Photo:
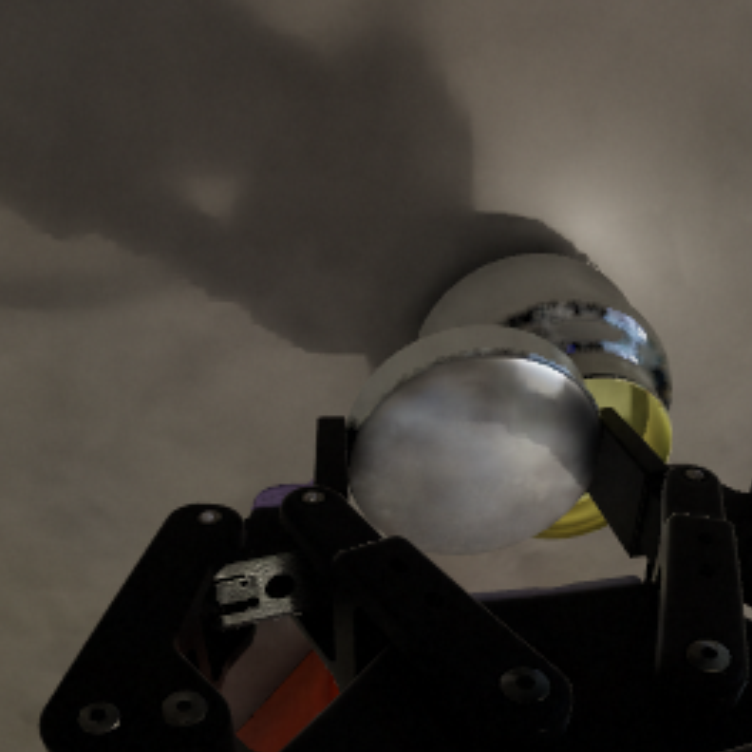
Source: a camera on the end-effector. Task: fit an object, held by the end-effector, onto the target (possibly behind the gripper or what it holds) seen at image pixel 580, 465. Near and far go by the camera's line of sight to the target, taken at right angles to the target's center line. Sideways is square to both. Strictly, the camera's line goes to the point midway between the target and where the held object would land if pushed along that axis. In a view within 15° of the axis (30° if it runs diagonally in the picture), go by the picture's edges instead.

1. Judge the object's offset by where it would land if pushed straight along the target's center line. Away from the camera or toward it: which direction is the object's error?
Toward the camera.

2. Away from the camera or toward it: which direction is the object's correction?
Away from the camera.

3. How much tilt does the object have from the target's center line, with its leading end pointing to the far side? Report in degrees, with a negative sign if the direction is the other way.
-1.5

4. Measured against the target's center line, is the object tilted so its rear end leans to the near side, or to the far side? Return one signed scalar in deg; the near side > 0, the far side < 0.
-1.5

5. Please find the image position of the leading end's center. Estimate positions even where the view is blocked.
[470, 435]

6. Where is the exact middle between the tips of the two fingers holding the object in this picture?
[469, 439]

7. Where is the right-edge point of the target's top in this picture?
[672, 421]

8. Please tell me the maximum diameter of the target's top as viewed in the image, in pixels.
206 px

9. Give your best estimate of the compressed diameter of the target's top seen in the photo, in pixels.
149 px

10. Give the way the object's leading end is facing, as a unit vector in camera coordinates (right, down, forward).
[-0.05, -0.48, 0.88]

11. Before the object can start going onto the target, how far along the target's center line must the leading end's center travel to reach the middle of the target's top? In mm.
1.5 mm

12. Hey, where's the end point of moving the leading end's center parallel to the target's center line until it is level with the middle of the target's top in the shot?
[469, 432]

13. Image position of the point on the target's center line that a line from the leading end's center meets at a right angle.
[581, 468]
